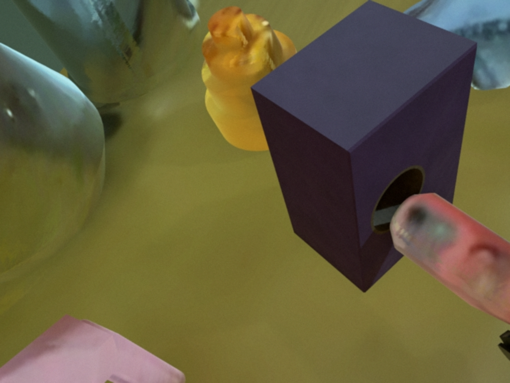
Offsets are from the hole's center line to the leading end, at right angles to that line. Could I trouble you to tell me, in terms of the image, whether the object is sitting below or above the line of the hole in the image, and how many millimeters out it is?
Below, 2.4 mm
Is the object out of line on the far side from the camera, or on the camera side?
On the far side from the camera, 2.8 mm.
